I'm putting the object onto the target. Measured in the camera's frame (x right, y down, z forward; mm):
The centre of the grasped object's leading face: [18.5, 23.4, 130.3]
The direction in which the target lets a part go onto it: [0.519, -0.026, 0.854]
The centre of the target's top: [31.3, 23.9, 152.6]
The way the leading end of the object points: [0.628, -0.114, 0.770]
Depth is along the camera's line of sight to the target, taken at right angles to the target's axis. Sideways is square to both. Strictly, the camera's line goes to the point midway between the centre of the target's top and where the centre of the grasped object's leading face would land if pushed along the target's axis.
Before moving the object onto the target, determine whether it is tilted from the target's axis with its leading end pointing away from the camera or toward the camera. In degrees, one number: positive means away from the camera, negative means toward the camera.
-9

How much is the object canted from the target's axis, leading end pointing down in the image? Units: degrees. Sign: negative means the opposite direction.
-1

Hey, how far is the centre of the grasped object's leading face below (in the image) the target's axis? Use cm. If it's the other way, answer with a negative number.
-0.07

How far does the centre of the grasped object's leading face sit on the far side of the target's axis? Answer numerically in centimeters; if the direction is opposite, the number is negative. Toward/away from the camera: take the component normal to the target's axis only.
-0.10
